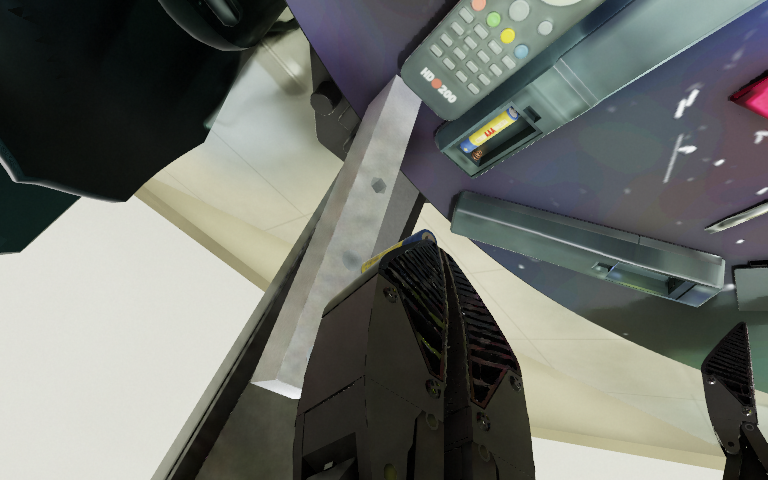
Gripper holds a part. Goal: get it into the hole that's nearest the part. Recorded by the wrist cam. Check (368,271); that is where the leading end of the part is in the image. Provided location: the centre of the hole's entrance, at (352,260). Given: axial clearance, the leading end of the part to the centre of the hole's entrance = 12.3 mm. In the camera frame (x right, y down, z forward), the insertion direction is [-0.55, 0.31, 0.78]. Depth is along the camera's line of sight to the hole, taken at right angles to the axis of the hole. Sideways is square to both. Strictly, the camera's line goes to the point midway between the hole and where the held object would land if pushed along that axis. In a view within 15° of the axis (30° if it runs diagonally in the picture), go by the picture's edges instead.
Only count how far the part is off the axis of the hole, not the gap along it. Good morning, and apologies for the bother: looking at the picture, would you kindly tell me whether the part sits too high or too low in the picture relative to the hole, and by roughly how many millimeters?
Too low, by 9 mm
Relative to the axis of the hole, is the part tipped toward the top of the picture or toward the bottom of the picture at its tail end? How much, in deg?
1° up
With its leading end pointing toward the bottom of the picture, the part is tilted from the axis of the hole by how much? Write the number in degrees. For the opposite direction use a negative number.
1
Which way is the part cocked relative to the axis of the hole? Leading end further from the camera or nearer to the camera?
nearer
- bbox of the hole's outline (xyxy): [342, 249, 362, 271]
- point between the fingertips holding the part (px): (429,249)
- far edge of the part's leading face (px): (376,267)
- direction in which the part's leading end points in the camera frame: [-0.59, 0.36, 0.72]
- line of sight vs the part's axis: 40°
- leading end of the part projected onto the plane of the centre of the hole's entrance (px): (356,277)
